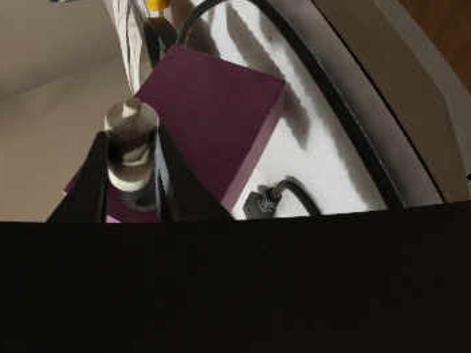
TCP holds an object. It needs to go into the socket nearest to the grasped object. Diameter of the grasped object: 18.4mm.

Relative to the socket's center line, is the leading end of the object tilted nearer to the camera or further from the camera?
nearer
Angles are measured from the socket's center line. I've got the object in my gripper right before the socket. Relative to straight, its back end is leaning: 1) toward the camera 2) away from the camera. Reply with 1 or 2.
2
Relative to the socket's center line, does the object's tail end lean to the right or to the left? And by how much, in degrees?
15.2° right
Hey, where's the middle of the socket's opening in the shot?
[146, 185]
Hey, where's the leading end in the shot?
[129, 176]
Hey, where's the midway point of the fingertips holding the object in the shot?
[131, 139]
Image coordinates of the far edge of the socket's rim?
[138, 166]
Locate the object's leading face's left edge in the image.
[109, 180]
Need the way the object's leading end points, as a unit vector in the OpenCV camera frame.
[-0.06, 0.70, 0.71]
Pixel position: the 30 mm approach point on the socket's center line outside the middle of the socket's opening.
[131, 144]
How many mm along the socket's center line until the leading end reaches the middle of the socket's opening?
9 mm
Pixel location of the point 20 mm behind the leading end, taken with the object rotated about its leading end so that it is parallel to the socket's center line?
[117, 148]
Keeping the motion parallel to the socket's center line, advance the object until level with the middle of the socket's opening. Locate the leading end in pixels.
[133, 186]
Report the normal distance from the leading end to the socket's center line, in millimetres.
5
